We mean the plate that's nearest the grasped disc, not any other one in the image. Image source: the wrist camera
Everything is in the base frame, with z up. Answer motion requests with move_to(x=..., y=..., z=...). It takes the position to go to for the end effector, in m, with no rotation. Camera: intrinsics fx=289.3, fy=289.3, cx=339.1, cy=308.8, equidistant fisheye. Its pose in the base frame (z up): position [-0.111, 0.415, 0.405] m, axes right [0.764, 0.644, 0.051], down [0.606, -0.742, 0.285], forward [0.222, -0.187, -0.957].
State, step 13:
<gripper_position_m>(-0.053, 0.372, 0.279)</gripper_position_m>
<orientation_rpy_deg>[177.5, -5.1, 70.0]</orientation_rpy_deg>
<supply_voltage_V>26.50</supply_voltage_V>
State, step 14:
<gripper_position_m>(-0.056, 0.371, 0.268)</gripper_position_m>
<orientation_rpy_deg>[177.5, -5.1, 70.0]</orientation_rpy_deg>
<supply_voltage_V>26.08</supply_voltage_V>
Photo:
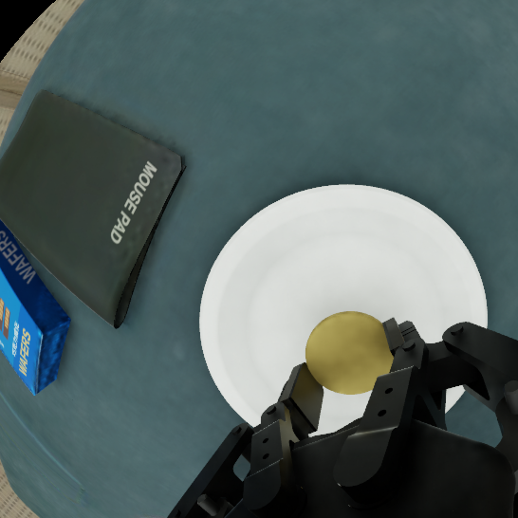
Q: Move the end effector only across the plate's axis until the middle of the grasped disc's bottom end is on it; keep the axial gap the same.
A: move_to(x=-0.049, y=0.366, z=0.268)
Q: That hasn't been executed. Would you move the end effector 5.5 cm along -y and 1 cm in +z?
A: move_to(x=-0.056, y=0.316, z=0.278)
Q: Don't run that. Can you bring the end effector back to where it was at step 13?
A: move_to(x=-0.053, y=0.372, z=0.279)
